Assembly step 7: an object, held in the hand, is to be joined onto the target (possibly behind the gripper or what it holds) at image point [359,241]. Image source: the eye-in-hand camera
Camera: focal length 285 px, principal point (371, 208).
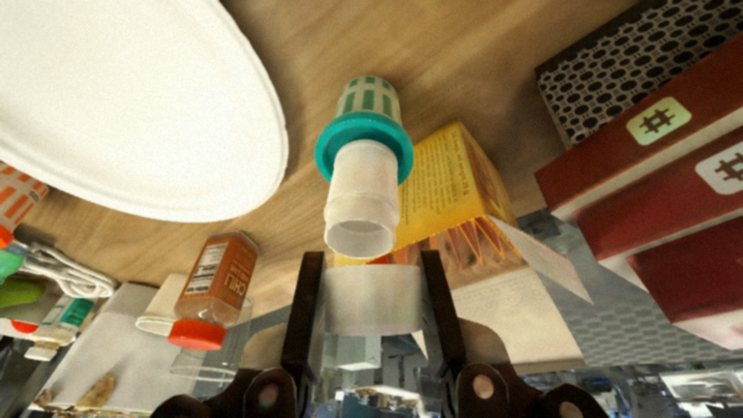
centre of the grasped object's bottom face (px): (372, 269)
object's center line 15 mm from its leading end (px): (373, 315)
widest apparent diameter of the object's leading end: 95 px
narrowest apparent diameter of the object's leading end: 9 px
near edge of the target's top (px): (360, 219)
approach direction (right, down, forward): [0.03, -0.77, 0.64]
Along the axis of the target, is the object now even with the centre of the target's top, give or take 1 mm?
no
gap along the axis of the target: 17 mm
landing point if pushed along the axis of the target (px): (374, 228)
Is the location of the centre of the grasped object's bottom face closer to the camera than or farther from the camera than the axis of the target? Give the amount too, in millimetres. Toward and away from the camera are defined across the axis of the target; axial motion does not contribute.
10 mm closer
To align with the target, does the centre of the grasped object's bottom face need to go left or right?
left
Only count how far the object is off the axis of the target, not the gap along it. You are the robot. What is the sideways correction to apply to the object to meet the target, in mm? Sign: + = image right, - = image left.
-6 mm
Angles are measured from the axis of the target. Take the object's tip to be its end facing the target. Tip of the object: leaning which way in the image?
Left
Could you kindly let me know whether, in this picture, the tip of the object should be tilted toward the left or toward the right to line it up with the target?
The tip should be tilted toward the right.
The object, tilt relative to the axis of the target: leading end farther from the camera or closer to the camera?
closer
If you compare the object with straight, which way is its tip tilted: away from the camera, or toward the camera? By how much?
Toward the camera, 22.3 degrees
